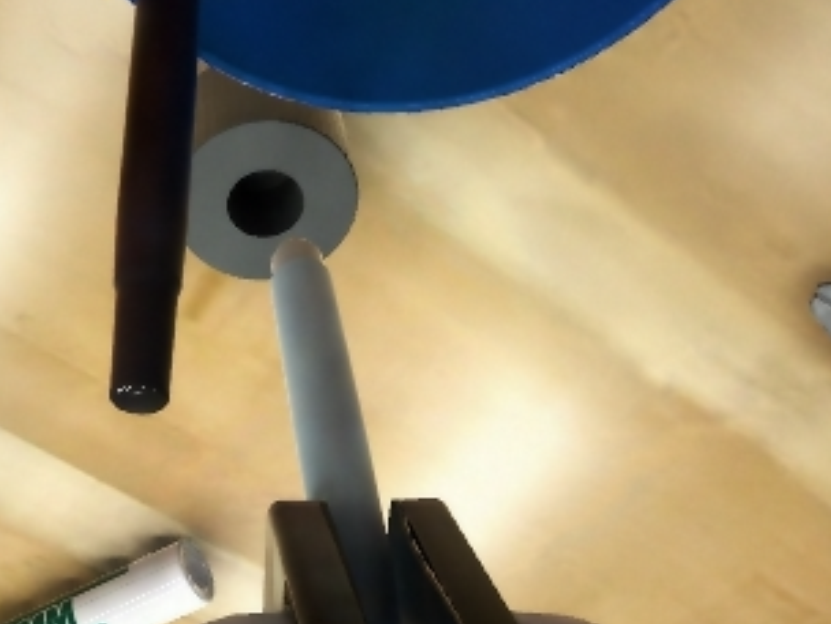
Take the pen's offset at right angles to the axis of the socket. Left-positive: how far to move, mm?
3.9 mm
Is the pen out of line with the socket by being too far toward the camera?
Yes
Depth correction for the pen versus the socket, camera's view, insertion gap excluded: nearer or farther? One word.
farther
